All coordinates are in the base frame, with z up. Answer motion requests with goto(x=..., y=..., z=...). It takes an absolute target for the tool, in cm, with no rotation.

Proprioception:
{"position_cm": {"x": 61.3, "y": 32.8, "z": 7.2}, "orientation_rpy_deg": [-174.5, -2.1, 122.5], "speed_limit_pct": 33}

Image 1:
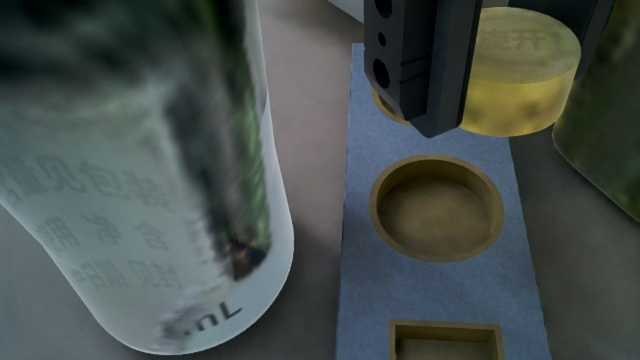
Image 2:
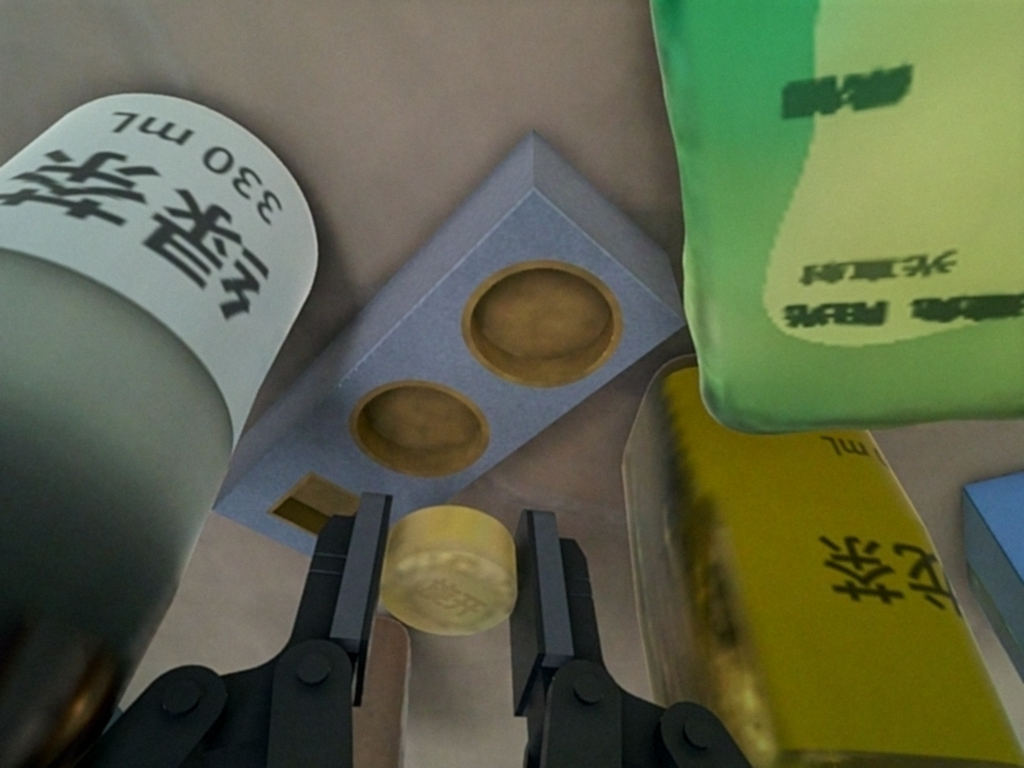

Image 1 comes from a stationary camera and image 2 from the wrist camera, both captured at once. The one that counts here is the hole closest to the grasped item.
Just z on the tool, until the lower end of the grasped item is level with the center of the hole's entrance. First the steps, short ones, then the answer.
Now at {"x": 61.3, "y": 32.8, "z": 7.2}
Move by {"x": 0.0, "y": 0.0, "z": -3.5}
x: 61.3 + 0.0 = 61.3
y: 32.8 + 0.0 = 32.8
z: 7.2 - 3.5 = 3.7
=> goto(x=61.3, y=32.8, z=3.7)

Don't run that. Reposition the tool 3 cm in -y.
goto(x=61.3, y=29.8, z=7.2)
